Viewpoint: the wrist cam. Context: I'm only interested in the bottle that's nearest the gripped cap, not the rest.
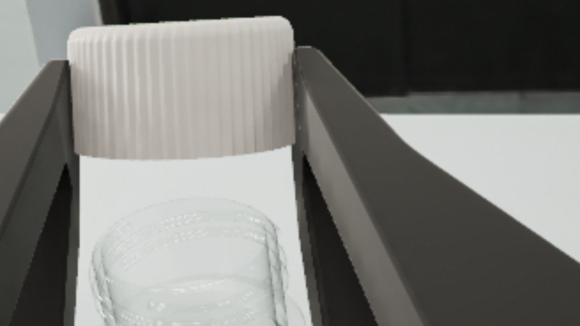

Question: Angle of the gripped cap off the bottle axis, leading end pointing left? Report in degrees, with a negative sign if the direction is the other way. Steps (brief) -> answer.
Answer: Leading end at (183, 143)
10 mm back along its center line: (180, 72)
If it were straight, that would be at (173, 78)
The difference has a component of 8.2 px right
At about 7.26 px/mm, that's 8.2 / 7.26 = 1.1 mm
Its tail end leans asin(1.1 / 10) = 6° that way, so its leading end points left
Answer: 6
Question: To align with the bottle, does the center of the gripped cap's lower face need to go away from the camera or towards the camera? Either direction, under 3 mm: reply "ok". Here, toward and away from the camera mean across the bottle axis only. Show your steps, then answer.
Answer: Leading end at (183, 143), bottle at (182, 240)
Gap along the axis ≈ 15.6 mm
Pushed straight on, it lands at (199, 239)
Its miss has a component of 1.2 px towards the camera
Scale that way ≈ 3.42 px/mm
Offset = 1.2 / 3.42 = 0.4 mm
Answer: ok
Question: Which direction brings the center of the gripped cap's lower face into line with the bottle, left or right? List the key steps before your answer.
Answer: Leading end at (183, 143), bottle at (182, 240)
Gap along the axis ≈ 15.6 mm
Pushed straight on, it lands at (199, 239)
Its miss has a component of 16.6 px right
Scale that way ≈ 6.82 px/mm
Offset = 16.6 / 6.82 = 2.4 mm
Answer: left
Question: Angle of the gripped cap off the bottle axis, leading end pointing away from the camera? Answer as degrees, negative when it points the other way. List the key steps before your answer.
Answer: If it were straight, the gripped cap would be seen about 65° from end-on
It's seen about 83° from end-on
Its tail end leans 83 - 65 = 18° away from the camera, so its leading end points towards the camera
Answer: -18
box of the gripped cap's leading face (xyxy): [72, 130, 298, 160]
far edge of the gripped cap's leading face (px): (177, 131)
